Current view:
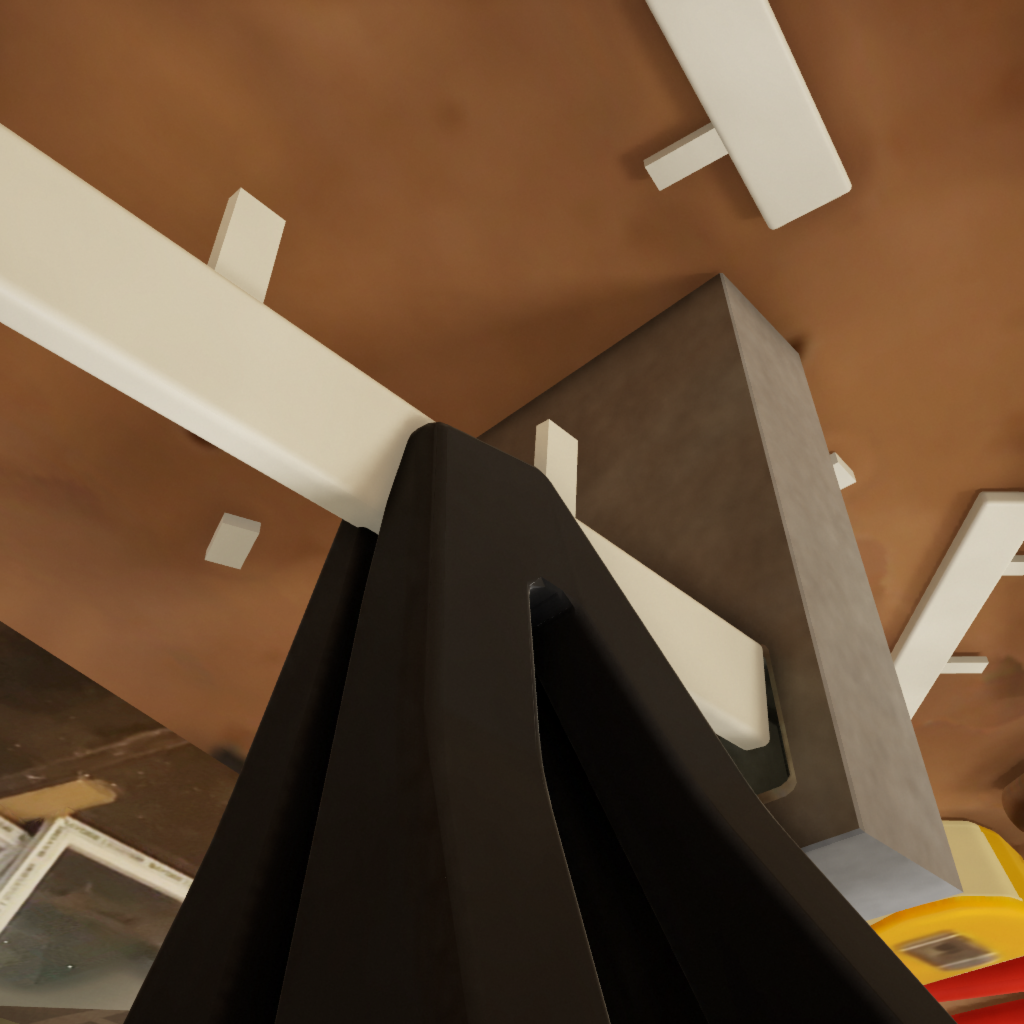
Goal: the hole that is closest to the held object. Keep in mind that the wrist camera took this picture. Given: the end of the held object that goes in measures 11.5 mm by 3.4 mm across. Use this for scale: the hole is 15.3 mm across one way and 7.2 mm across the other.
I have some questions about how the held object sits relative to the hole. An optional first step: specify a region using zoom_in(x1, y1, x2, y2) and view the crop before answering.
zoom_in(570, 550, 960, 940)
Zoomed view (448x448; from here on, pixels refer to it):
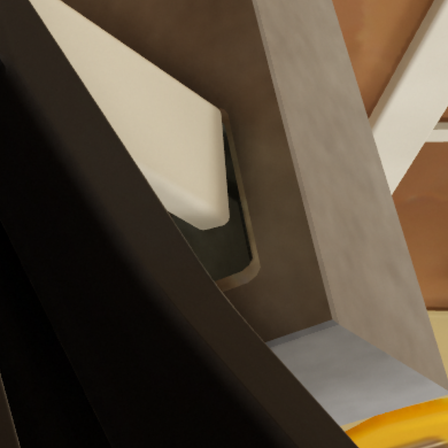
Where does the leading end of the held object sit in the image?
(212, 170)
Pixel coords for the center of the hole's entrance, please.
(204, 201)
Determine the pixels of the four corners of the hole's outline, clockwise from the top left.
(159, 144), (222, 115), (255, 266), (184, 292)
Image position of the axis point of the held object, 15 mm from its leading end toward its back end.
(114, 107)
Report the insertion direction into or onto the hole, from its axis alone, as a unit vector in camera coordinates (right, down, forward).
[0.67, 0.47, 0.57]
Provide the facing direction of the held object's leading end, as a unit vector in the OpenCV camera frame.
[0.68, 0.45, 0.57]
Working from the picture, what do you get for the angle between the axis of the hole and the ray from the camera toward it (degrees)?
39 degrees
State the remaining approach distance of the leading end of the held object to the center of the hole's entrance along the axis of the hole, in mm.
1.0 mm
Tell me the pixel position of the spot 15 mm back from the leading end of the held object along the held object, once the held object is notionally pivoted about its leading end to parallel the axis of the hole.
(115, 104)
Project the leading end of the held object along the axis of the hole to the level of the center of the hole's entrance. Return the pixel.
(218, 173)
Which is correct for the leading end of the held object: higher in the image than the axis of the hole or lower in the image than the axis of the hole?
Higher
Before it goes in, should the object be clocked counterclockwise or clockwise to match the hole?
counterclockwise
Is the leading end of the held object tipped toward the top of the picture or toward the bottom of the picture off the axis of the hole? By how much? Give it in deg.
Up, 1 degree
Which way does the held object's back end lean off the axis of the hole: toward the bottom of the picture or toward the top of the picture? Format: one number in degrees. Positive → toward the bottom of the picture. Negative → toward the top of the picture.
1
